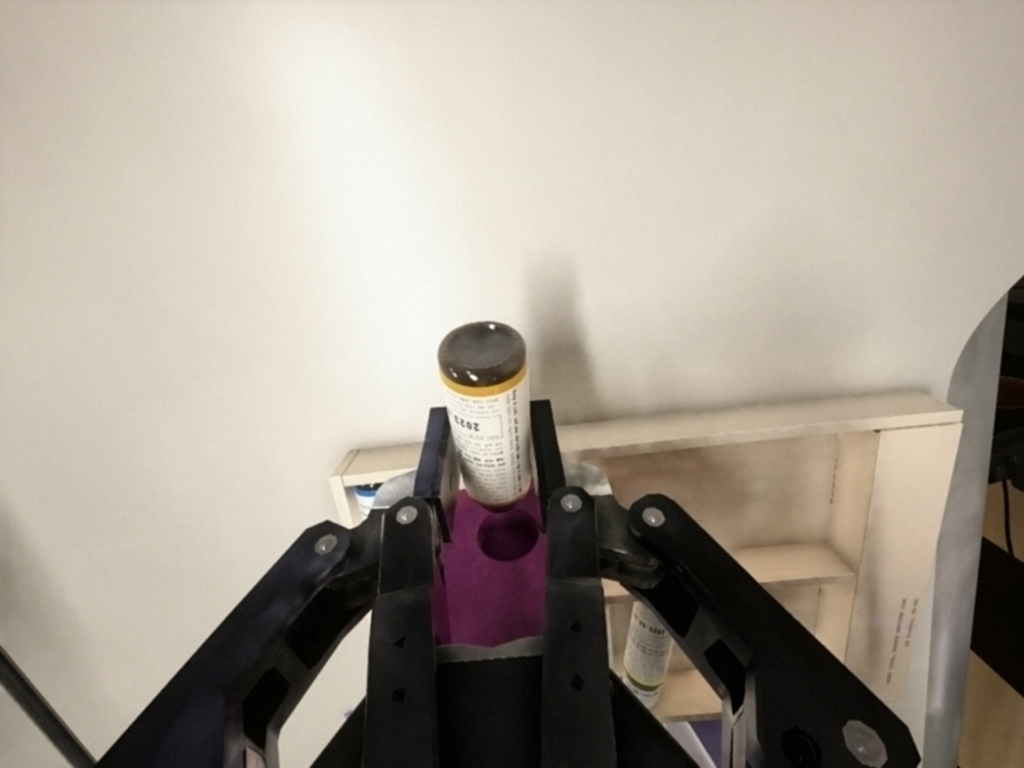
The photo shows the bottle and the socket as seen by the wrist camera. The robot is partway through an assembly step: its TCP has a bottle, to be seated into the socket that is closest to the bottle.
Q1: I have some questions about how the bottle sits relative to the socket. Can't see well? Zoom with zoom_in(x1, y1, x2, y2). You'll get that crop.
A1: zoom_in(340, 310, 680, 650)
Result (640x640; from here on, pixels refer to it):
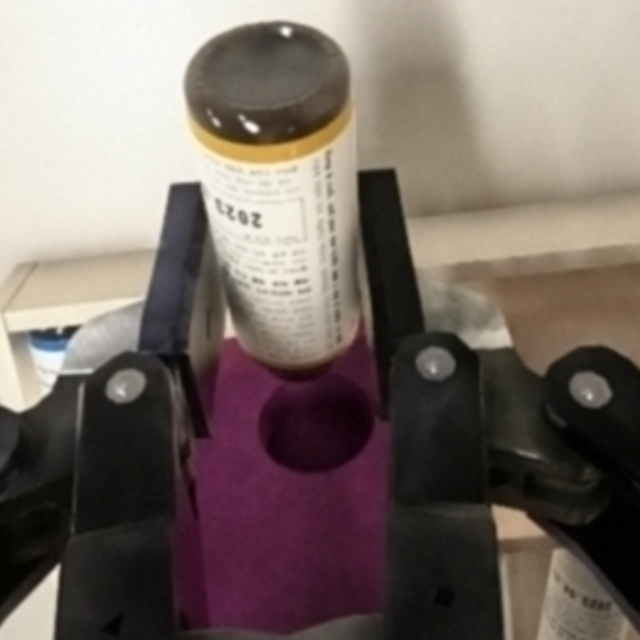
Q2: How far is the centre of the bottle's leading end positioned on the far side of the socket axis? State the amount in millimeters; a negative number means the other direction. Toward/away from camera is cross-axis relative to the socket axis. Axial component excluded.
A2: -0.1
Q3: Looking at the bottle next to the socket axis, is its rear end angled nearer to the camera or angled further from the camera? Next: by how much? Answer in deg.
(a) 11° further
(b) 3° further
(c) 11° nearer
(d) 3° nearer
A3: c
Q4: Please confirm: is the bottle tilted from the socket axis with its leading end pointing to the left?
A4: yes
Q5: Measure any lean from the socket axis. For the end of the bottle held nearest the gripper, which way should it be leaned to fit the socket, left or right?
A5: left
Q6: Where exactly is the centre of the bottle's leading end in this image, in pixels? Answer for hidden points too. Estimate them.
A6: [300, 345]
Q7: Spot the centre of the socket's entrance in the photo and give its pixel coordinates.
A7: [315, 419]
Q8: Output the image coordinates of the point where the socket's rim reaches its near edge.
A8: [326, 471]
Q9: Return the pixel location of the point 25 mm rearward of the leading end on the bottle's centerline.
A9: [290, 267]
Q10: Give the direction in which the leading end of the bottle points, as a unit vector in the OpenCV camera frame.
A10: [0.05, 0.71, 0.70]
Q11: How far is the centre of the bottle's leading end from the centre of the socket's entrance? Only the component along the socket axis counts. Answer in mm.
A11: 23.2 mm
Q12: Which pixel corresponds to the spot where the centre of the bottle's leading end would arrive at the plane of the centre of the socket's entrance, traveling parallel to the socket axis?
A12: [315, 420]
